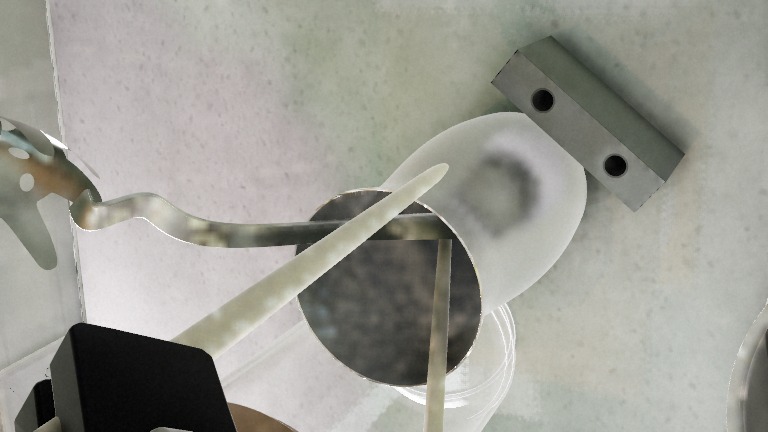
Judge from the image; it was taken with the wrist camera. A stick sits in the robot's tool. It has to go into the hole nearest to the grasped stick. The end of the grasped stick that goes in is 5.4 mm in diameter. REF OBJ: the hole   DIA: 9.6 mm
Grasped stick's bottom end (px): (445, 166)
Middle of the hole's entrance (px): (542, 100)
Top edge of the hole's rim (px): (543, 89)
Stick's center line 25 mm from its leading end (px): (429, 178)
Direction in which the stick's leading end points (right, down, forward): [0.28, -0.21, 0.94]
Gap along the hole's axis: 111.6 mm
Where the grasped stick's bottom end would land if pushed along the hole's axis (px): (539, 107)
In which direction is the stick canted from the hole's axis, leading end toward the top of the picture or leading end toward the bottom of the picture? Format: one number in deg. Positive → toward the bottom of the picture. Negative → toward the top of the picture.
6
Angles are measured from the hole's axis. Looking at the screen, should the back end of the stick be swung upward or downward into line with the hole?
downward
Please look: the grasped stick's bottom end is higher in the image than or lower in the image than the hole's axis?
Lower
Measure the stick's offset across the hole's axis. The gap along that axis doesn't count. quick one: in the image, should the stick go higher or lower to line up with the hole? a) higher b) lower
a
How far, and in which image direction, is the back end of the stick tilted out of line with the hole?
10° to the right
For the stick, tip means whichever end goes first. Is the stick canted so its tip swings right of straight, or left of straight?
Left
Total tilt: 11 deg
